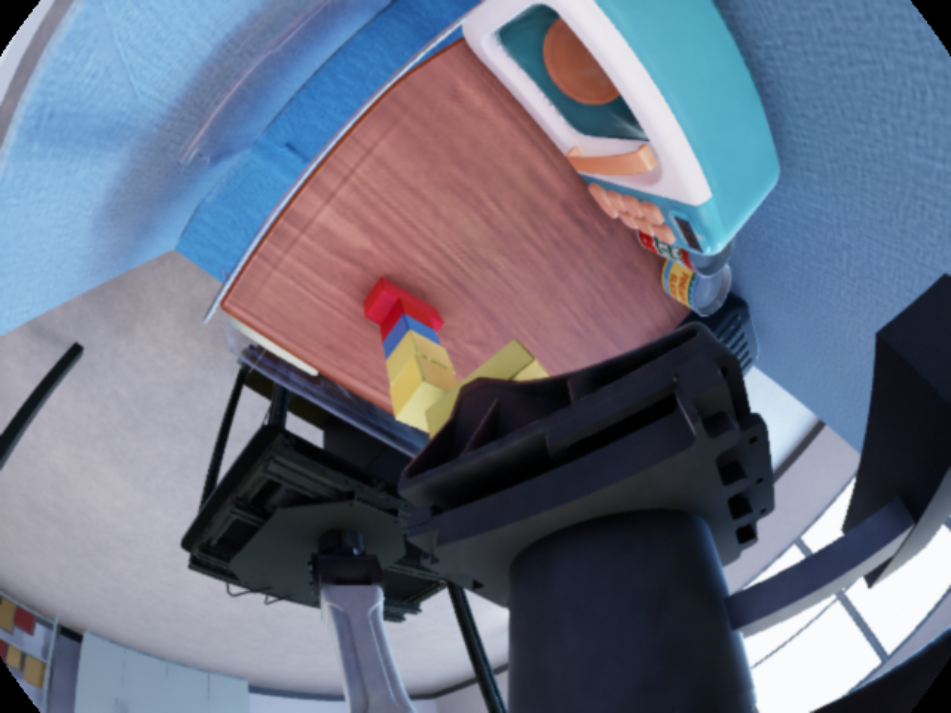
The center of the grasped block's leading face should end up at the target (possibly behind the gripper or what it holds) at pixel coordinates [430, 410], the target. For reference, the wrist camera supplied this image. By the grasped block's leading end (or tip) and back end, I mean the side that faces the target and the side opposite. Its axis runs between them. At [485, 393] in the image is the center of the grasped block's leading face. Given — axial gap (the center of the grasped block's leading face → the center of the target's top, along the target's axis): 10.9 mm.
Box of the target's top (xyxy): [394, 380, 466, 436]
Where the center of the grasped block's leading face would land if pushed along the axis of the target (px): [479, 381]
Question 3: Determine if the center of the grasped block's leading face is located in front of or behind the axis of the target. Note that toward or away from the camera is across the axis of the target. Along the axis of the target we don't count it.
In front
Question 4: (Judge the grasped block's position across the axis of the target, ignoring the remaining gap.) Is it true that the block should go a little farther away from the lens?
Yes
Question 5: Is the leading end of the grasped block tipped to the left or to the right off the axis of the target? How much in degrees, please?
1° right
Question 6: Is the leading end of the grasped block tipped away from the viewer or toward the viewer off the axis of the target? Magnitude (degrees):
11° away
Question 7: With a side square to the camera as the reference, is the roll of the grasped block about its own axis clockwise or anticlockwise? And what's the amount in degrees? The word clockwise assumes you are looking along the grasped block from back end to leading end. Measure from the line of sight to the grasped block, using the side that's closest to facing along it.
12° anticlockwise
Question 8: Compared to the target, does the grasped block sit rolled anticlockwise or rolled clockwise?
Clockwise
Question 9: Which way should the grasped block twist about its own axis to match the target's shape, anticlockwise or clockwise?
Anticlockwise
